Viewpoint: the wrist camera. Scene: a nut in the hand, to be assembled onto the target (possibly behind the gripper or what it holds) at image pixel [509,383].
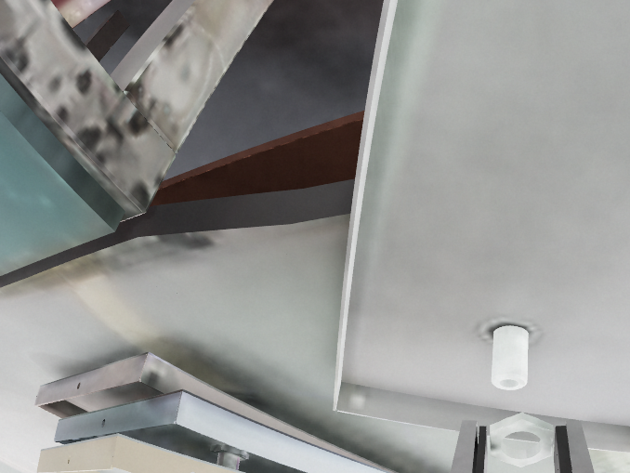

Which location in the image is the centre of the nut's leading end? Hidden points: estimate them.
(521, 436)

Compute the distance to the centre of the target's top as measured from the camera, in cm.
18.0 cm

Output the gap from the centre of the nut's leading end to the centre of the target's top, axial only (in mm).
20 mm

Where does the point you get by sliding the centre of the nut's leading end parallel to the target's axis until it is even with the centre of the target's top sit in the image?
(522, 373)

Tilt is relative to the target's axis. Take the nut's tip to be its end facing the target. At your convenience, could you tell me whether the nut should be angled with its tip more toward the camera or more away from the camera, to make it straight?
Toward

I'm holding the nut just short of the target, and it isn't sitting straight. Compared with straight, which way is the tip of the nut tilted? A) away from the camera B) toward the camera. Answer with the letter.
A

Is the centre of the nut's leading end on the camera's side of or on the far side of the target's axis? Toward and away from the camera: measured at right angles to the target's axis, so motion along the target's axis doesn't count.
camera's side

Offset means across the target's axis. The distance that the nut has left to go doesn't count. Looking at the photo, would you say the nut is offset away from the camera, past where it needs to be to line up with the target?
No

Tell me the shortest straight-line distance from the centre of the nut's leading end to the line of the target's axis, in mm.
9 mm
